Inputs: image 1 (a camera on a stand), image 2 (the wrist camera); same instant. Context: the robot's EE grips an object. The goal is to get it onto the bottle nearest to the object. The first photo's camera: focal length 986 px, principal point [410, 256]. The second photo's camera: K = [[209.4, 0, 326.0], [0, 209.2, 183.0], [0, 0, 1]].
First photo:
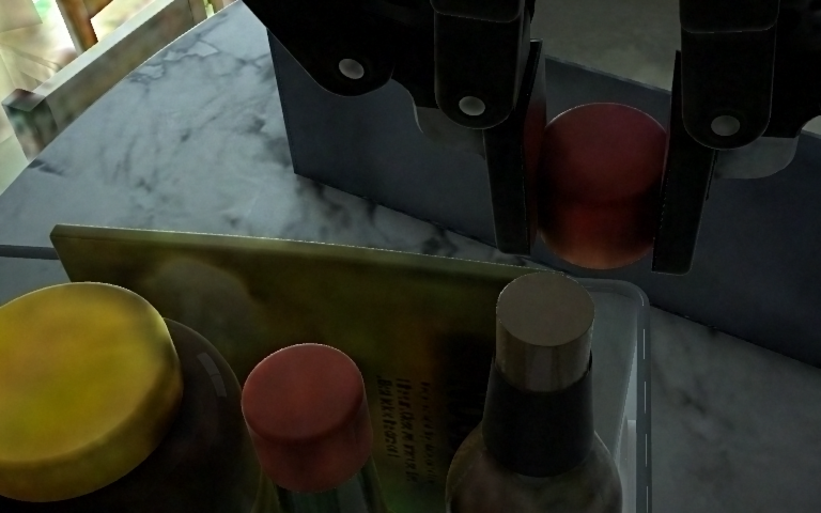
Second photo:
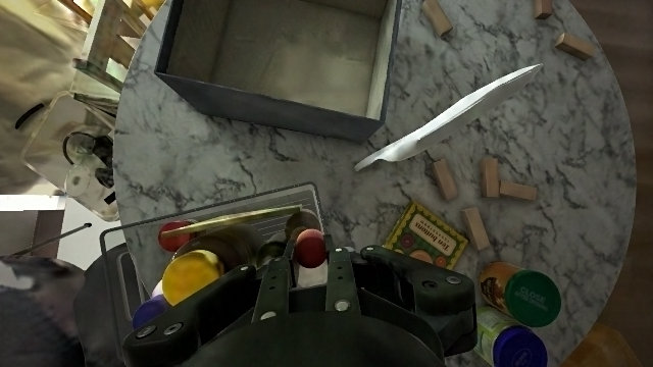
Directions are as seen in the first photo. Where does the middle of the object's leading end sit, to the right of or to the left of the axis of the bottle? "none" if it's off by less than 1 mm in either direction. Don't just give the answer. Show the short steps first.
Leading end at [600, 216], bottle at [545, 307]
Gap along the axis ≈ 28.2 mm
Pushed straight on, it lands at [590, 309]
Its miss has a component of 44.8 px to the right
Scale that way ≈ 4.67 px/mm
Offset = 44.8 / 4.67 = 9.6 mm
Answer: Right
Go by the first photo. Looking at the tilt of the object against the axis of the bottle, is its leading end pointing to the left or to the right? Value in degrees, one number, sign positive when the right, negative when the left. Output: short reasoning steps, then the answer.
Leading end at [600, 216]
10 mm back along its center line: [602, 184]
If it were straight, that would be at [604, 178]
The difference has a component of 1.1 px to the left
At about 5.42 px/mm, that's 1.1 / 5.42 = 0.2 mm
Its rear end leans asin(0.2 / 10) = 1° that way, so its leading end points to the right
Answer: 1
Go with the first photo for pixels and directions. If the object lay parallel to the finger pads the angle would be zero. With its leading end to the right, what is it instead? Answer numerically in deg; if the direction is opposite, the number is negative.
-1
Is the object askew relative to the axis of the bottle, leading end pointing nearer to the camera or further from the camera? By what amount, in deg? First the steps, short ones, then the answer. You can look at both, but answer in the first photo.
Leading end at [600, 216]
10 mm back along its center line: [602, 184]
If it were straight, that would be at [604, 178]
The difference has a component of 5.5 px nearer to the camera
At about 3.6 px/mm, that's 5.5 / 3.6 = 1.5 mm
Its rear end leans asin(1.5 / 10) = 9° that way, so its leading end points further from the camera
Answer: Further, 9°
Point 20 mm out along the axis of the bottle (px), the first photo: [548, 243]
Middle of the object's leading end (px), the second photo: [311, 243]
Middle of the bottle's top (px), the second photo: [301, 240]
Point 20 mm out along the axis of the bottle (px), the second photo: [300, 244]
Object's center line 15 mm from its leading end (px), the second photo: [311, 250]
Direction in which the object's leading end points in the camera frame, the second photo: [-0.09, -0.07, 0.99]
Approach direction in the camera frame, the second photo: [-0.08, 0.08, 0.99]
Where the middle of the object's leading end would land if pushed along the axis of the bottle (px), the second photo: [310, 237]
